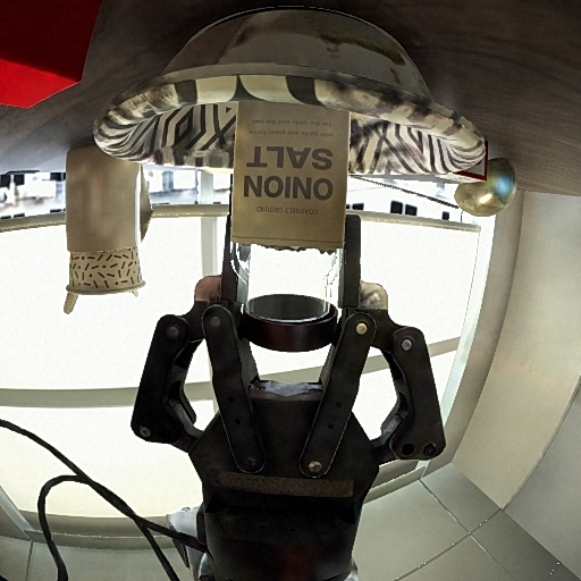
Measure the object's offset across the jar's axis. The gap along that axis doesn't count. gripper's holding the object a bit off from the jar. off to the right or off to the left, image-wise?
to the right
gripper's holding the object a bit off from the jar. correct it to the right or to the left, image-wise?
to the left
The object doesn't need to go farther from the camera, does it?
No, it doesn't.
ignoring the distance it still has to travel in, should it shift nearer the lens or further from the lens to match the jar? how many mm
nearer the lens, 5.4 mm
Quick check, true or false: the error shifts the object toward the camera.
False
